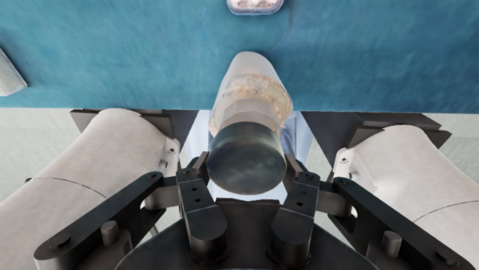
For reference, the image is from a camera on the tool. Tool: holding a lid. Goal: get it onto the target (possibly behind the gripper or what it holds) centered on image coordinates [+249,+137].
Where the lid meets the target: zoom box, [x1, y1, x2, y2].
[160, 110, 290, 240]
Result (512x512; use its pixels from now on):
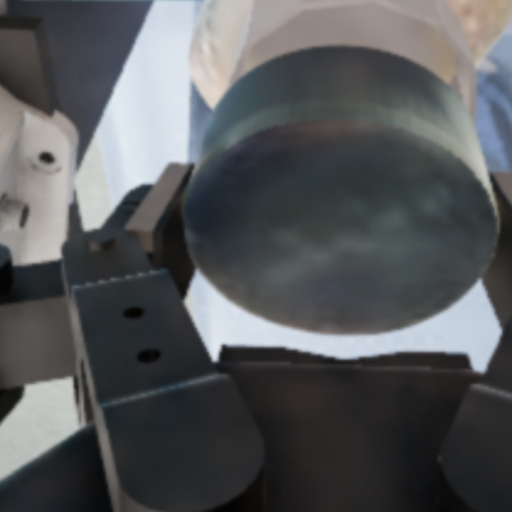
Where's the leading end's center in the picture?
x=340, y=161
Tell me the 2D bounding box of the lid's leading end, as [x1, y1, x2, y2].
[203, 45, 478, 253]
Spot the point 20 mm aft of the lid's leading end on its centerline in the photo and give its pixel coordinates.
x=339, y=227
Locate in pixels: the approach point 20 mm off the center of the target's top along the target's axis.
x=354, y=170
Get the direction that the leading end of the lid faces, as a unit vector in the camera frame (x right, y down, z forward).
[0.04, -0.58, 0.81]
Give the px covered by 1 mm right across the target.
4.6
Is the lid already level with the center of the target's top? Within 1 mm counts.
no
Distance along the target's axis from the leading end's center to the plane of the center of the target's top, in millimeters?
3.6 mm
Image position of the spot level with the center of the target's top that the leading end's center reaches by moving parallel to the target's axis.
x=340, y=151
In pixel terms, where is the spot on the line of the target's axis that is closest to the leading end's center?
x=352, y=119
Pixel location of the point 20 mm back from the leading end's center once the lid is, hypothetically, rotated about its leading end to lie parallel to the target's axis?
x=341, y=226
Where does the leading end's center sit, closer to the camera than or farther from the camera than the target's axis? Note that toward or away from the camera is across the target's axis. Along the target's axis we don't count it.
farther
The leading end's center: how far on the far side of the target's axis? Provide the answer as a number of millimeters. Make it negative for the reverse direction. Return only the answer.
11.5
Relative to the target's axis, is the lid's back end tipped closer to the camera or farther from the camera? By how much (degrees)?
farther, 0.6 deg
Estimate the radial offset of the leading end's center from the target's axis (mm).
11.9 mm
